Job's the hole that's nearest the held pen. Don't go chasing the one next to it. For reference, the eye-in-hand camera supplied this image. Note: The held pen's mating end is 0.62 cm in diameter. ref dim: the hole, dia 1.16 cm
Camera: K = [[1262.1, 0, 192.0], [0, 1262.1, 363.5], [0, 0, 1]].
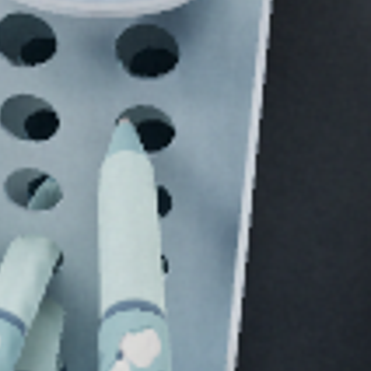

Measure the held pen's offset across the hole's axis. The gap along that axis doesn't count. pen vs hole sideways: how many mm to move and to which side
4 mm, right
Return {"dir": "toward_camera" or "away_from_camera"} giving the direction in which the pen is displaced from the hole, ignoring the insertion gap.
{"dir": "toward_camera"}
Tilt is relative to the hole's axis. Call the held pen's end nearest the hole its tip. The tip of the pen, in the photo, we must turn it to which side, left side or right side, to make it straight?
right
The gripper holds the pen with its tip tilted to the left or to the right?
The tip is tilted to the left.
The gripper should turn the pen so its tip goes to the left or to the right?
So the tip goes to the right.
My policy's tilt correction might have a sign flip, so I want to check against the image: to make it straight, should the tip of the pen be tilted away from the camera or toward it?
The tip should be tilted away from the camera.
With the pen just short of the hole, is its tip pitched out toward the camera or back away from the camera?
Out toward the camera
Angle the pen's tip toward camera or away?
away
